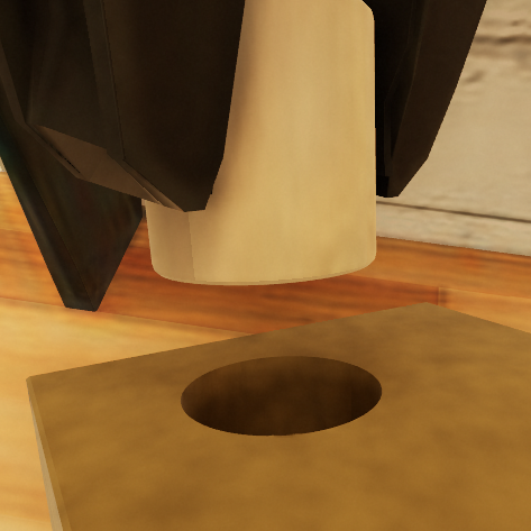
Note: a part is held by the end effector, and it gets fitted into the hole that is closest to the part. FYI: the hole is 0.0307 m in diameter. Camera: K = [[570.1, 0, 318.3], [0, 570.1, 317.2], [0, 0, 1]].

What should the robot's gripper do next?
Move the part 1.4 mm right and 7.0 mm away from the camera. Then slide it straight in.
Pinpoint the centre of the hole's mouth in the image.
(282, 389)
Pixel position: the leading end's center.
(266, 264)
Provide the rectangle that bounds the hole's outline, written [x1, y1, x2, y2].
[180, 356, 381, 435]
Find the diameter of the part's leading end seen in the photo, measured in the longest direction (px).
223
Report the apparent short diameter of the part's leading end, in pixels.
38
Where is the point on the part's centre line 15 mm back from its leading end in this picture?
(259, 146)
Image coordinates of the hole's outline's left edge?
(181, 395)
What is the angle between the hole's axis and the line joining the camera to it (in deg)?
67
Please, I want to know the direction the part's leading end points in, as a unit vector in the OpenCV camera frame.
[0.04, 0.96, 0.26]
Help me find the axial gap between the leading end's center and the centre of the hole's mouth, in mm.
20.9
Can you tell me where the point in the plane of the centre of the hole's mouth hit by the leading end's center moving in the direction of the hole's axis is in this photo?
(273, 409)
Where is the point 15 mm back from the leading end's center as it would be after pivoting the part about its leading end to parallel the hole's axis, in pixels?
(260, 146)
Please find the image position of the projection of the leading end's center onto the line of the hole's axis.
(276, 255)
